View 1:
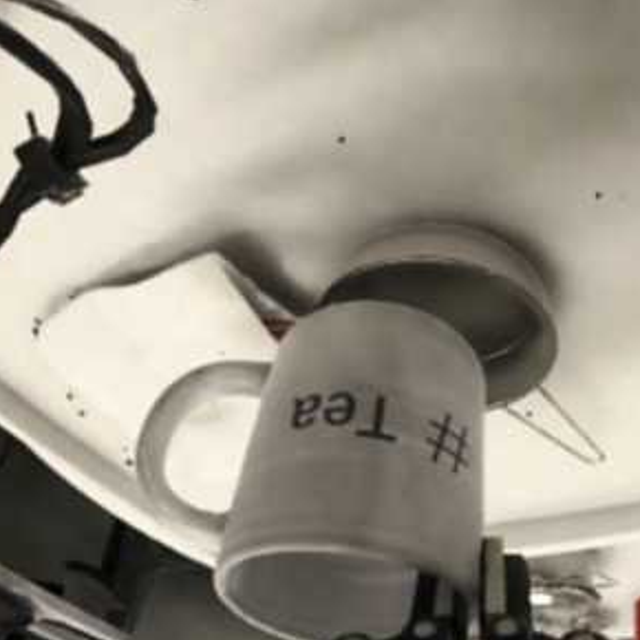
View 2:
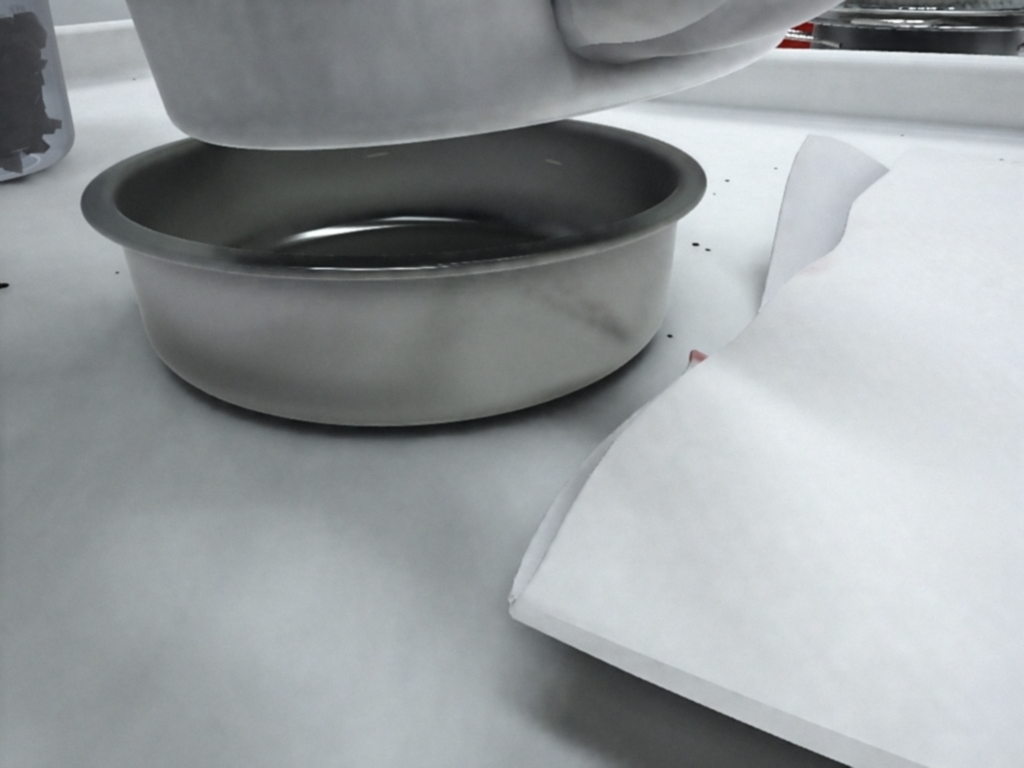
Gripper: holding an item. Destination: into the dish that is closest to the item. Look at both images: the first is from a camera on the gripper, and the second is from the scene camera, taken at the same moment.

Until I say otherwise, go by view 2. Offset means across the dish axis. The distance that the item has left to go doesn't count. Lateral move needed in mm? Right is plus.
-11.3 mm
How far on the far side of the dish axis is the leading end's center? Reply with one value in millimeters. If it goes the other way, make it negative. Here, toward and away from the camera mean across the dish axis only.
-16.2
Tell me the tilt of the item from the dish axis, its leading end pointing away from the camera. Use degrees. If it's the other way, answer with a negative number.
+1
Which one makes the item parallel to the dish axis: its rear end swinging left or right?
Right
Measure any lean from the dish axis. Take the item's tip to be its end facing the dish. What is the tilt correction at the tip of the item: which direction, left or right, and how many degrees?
Left, 8°
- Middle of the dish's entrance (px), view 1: [433, 348]
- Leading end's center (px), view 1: [378, 380]
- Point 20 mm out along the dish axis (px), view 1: [428, 389]
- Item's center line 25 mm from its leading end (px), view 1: [370, 430]
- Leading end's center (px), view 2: [477, 67]
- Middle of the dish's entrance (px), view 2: [407, 160]
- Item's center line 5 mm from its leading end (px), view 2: [471, 28]
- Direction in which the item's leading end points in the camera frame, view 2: [0.13, 0.84, 0.53]
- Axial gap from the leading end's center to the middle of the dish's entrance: 16.2 mm
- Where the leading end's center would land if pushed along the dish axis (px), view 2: [480, 184]
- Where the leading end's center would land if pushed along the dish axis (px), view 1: [384, 347]
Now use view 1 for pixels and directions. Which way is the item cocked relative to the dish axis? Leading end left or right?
Left
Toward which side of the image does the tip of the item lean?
Left
